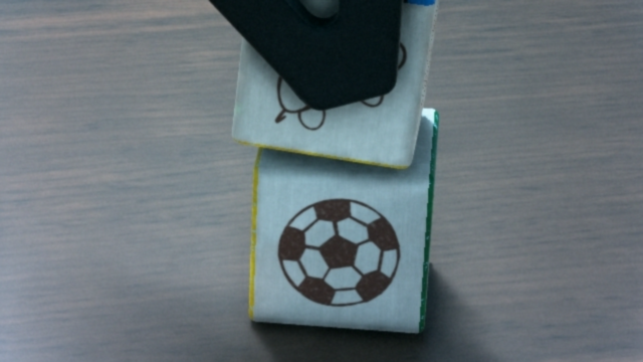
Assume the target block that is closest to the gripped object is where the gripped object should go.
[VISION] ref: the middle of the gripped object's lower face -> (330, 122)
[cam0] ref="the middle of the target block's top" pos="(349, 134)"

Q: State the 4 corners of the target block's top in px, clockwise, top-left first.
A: (269, 94), (440, 106), (435, 177), (252, 165)

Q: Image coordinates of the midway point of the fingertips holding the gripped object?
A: (363, 64)

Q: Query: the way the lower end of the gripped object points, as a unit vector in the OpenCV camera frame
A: [-0.12, 0.90, 0.43]

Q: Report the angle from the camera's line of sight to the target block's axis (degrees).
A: 65.7

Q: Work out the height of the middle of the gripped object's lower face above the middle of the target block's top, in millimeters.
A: 2.8

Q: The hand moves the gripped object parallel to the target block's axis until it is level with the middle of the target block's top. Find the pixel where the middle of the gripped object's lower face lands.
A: (329, 137)

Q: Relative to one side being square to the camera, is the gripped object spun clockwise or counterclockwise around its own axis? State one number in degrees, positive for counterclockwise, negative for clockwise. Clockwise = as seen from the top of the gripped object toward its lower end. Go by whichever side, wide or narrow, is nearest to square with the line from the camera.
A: -3.7

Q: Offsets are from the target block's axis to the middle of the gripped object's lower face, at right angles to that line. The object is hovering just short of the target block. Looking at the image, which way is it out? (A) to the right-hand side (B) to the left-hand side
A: B

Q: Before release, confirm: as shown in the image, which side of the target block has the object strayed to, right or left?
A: Left

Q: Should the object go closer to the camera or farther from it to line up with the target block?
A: Farther

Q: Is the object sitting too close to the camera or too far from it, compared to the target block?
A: Too close

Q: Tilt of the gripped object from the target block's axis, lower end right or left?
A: Left

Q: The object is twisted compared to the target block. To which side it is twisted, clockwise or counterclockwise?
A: Clockwise

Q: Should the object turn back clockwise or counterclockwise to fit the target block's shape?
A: counterclockwise
